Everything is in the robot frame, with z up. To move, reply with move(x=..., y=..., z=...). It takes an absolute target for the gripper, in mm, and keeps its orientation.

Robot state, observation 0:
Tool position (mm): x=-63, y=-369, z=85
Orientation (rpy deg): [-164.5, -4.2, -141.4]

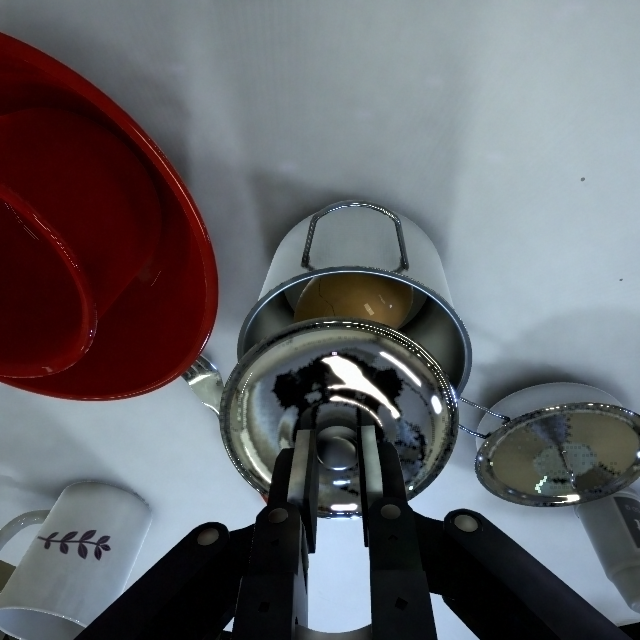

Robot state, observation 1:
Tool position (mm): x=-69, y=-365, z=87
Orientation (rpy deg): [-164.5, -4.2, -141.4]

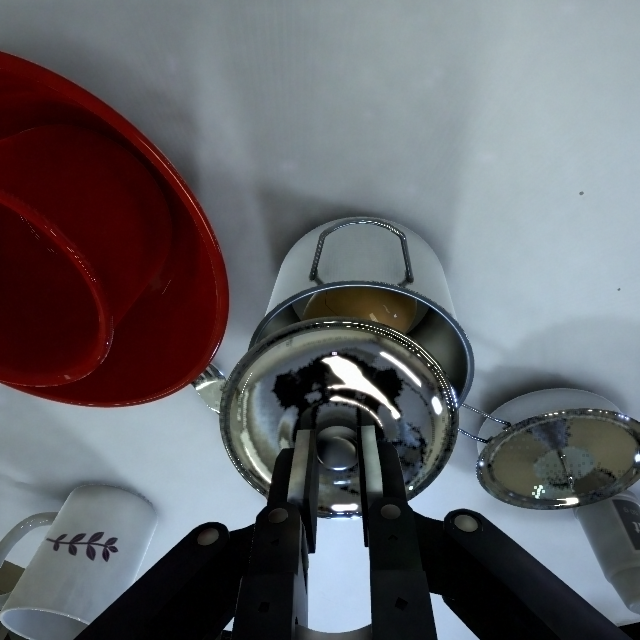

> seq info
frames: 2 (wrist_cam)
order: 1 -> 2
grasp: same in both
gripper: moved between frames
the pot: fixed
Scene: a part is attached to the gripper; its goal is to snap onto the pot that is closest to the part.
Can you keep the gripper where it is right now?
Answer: move(x=-69, y=-365, z=87)
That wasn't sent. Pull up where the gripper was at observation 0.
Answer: x=-63, y=-369, z=85
